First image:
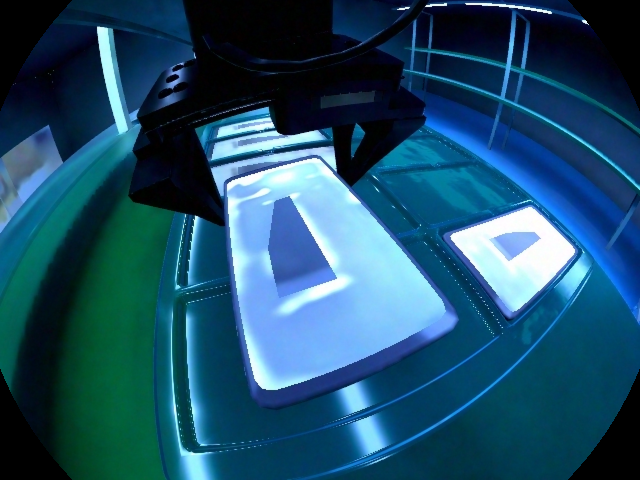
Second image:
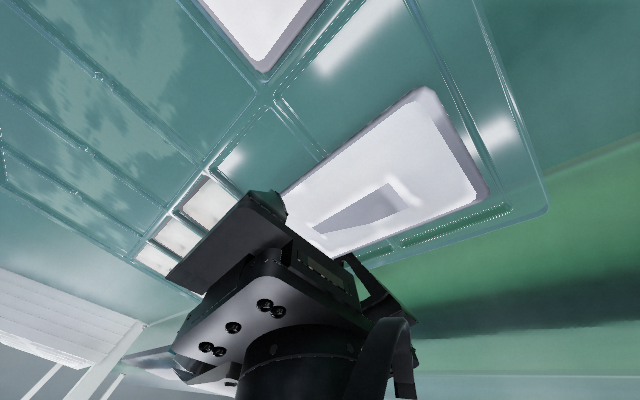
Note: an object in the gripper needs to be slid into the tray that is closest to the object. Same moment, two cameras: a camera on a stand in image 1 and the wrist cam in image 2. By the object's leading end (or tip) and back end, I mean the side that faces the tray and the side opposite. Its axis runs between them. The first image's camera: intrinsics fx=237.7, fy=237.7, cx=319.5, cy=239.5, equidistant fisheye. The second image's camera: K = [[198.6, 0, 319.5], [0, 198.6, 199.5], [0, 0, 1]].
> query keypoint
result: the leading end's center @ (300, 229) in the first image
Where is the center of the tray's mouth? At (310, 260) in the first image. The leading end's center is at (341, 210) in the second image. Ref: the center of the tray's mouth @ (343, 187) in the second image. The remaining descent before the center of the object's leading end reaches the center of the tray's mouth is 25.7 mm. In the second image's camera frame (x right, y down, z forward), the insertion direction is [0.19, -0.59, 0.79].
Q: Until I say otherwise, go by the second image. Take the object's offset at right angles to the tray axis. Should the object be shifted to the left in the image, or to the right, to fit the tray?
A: It should be shifted to the left.

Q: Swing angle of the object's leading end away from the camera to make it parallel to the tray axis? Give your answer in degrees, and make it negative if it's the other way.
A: 4.2

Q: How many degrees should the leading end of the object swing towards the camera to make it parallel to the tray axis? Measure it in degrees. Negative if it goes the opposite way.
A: -4.2

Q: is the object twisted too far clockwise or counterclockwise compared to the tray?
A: counterclockwise

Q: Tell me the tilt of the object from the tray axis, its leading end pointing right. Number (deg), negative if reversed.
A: -1.8

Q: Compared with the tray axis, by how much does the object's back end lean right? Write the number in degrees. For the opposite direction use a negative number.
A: 1.8

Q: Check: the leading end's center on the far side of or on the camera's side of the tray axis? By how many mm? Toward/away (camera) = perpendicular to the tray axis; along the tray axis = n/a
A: Far side, 4.9 mm

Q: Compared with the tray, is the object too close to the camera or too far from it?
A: Too far
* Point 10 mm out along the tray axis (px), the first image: (309, 249)
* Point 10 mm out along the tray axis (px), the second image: (342, 194)
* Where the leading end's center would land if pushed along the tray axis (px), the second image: (344, 192)
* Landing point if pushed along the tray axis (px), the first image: (303, 259)

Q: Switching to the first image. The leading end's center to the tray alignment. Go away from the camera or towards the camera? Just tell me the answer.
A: Towards
